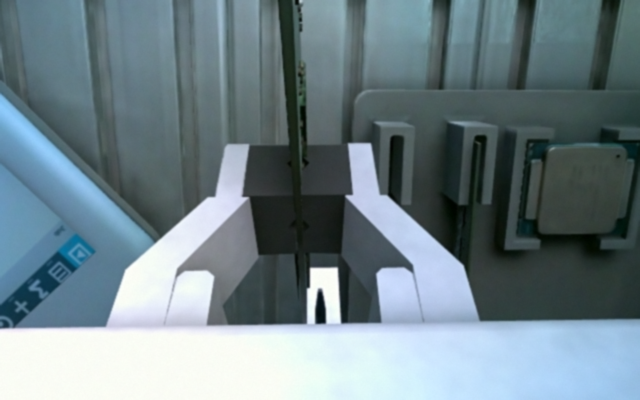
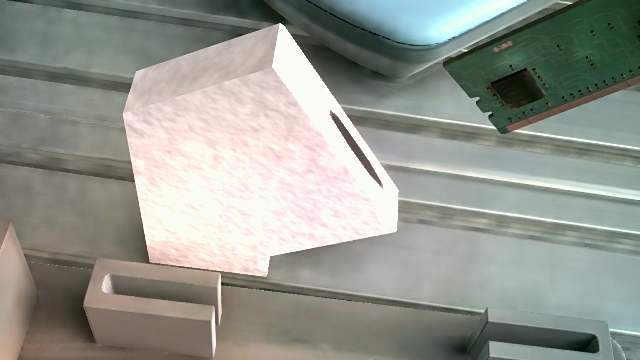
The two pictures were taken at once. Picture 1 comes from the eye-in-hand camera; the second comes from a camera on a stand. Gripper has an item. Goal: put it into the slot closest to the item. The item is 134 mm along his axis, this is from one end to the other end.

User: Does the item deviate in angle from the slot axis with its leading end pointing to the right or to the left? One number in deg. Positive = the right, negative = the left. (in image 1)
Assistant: 0.3

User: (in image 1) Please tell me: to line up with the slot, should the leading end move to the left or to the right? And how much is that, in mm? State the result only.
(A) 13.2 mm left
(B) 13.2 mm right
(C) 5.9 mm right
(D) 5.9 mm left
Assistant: C

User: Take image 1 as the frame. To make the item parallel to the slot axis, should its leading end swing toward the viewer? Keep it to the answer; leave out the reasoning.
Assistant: Yes

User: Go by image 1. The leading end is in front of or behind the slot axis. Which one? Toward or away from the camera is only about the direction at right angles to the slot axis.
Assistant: In front

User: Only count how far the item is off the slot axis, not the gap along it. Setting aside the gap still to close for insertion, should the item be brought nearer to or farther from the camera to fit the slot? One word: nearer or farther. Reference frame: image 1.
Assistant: farther
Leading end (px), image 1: [305, 284]
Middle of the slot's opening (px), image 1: [320, 325]
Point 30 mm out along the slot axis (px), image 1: [322, 284]
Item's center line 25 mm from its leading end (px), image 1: [303, 252]
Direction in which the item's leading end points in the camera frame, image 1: [-0.01, 0.54, 0.84]
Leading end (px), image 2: [473, 100]
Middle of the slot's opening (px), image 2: [357, 151]
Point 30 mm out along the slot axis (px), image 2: [464, 125]
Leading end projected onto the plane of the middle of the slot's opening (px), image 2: [356, 130]
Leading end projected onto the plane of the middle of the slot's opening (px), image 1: [306, 330]
